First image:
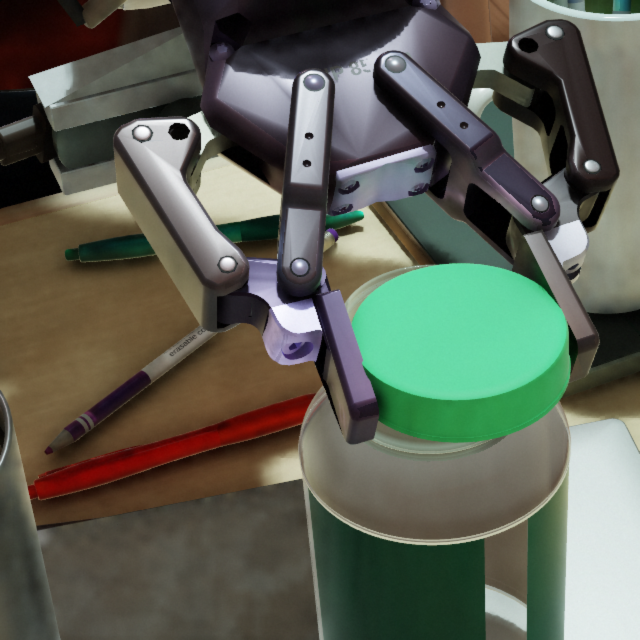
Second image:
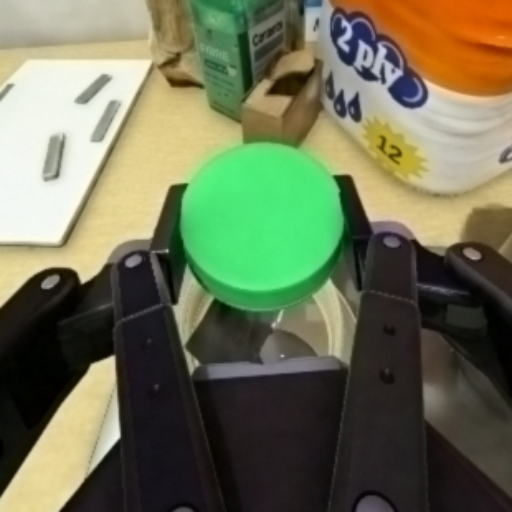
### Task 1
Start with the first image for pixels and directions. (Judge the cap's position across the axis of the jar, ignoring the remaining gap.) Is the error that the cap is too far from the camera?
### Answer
No
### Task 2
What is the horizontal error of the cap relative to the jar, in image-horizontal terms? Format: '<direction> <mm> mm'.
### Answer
right 7.8 mm
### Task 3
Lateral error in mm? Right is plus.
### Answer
7.8 mm
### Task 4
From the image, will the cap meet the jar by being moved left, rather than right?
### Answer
Yes
